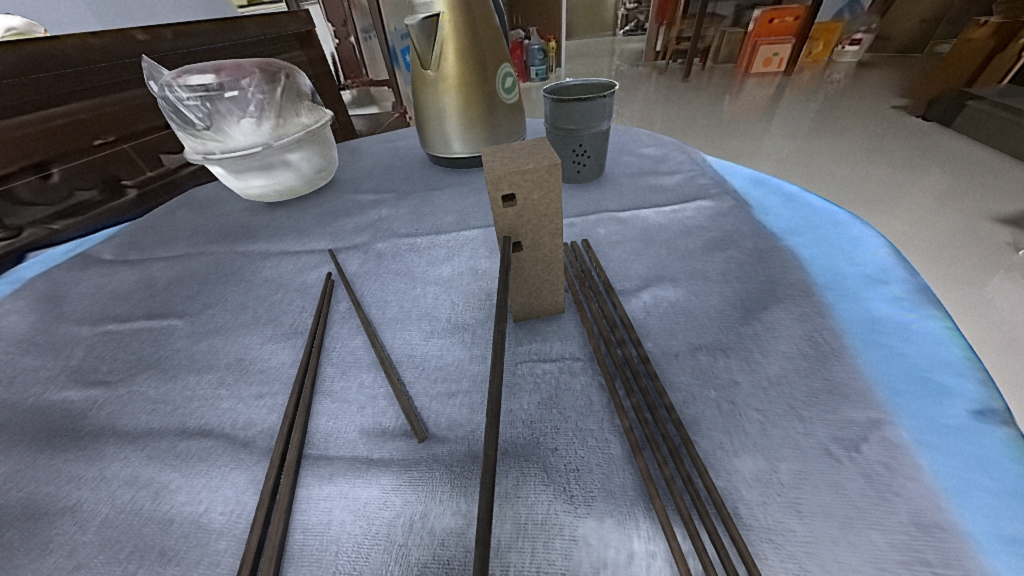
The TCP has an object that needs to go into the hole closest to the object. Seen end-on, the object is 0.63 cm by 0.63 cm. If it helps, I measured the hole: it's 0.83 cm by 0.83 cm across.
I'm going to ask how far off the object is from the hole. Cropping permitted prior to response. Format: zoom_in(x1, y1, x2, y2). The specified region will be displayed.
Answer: zoom_in(460, 190, 560, 290)
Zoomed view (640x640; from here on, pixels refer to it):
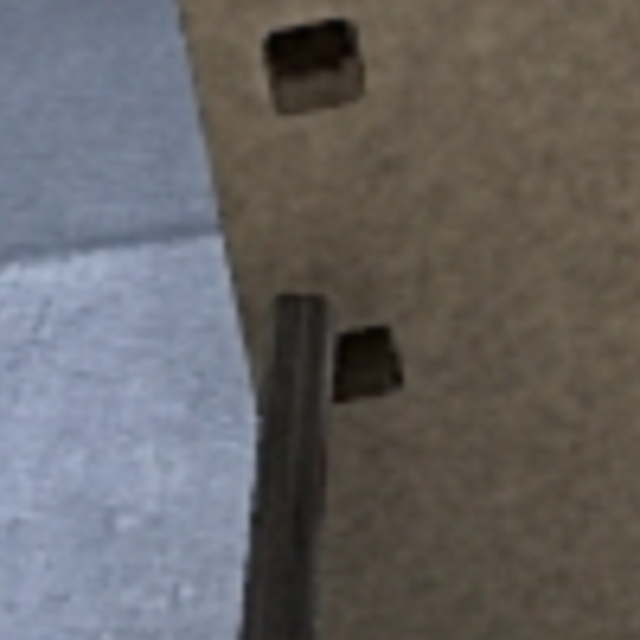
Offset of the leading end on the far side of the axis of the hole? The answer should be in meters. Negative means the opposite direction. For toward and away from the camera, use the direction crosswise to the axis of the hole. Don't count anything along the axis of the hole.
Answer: -0.0100
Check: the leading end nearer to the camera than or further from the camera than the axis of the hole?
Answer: Nearer
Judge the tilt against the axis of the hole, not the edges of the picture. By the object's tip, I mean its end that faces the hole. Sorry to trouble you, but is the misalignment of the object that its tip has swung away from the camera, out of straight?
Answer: No
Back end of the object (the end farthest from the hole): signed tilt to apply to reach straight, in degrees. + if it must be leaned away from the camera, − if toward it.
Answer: -11°
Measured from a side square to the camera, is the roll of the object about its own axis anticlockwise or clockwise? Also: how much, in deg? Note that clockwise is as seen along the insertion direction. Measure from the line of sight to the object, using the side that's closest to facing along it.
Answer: Hard to tell from this view: somewhere between 21° clockwise and 8° anticlockwise. A closer look or another angle would help.
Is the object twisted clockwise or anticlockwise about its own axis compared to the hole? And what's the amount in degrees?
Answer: Hard to tell from this view: somewhere between 35° clockwise and 6° clockwise. A closer look or another angle would help.
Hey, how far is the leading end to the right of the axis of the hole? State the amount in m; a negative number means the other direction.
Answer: -0.0038
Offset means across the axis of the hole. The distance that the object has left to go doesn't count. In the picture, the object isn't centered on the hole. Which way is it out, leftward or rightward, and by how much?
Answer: Leftward, 3.8 mm
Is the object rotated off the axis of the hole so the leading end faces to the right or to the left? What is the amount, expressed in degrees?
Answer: Right, 13°
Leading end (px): x=303, y=308
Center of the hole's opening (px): x=358, y=365
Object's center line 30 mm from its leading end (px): x=282, y=571
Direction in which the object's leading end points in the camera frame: [0.05, -0.83, 0.56]
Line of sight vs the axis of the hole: 36°
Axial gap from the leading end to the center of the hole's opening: 0.0031 m
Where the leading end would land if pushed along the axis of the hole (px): x=299, y=289
